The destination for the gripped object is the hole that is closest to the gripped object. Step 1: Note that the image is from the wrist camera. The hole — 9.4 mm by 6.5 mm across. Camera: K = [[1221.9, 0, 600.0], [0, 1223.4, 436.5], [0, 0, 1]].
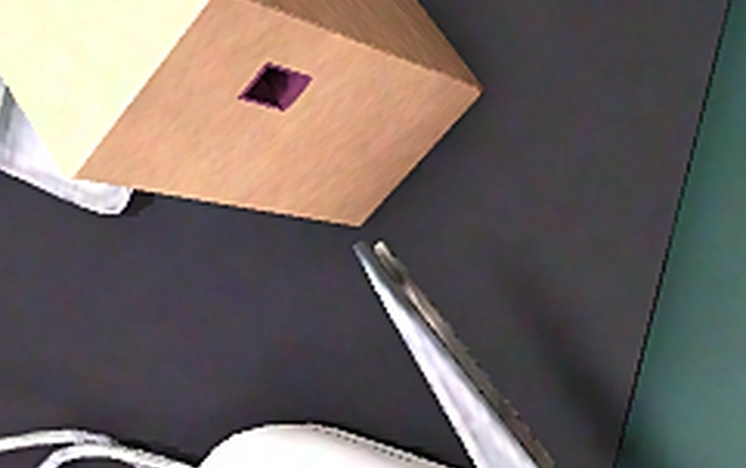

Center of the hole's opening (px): (276, 88)
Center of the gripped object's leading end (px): (369, 243)
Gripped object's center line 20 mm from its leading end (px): (443, 355)
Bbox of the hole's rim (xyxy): [243, 66, 308, 108]
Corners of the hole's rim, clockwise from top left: (268, 66), (308, 79), (284, 108), (243, 96)
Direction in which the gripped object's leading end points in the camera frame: [-0.56, -0.83, 0.06]
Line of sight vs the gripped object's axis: 73°
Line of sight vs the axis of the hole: 56°
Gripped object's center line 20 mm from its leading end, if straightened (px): (442, 348)
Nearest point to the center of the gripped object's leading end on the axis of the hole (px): (385, 243)
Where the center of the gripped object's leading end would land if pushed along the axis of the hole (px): (259, 86)

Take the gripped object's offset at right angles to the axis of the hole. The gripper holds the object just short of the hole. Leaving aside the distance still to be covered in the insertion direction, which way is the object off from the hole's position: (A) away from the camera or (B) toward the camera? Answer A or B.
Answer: B

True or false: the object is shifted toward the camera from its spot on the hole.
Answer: True

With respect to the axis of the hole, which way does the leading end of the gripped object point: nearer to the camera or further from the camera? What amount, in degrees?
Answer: 10° nearer

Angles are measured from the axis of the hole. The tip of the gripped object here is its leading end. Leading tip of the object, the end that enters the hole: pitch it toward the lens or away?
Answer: Away
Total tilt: 10°
